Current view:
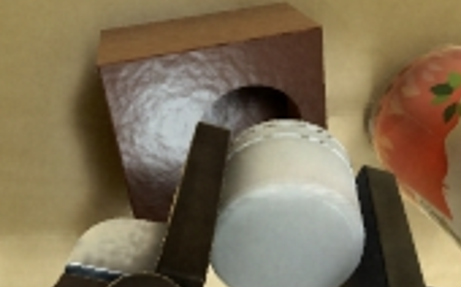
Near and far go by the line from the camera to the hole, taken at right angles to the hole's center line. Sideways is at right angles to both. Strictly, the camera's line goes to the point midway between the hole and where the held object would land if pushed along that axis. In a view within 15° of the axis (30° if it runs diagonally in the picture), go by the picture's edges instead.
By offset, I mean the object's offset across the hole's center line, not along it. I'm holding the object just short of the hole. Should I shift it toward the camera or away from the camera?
I should shift it away from the camera.

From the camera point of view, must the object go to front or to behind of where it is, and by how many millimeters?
To behind, 6 mm

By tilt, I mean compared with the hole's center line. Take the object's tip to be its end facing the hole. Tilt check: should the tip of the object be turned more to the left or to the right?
left

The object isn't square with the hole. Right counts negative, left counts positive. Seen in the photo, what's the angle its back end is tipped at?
15°
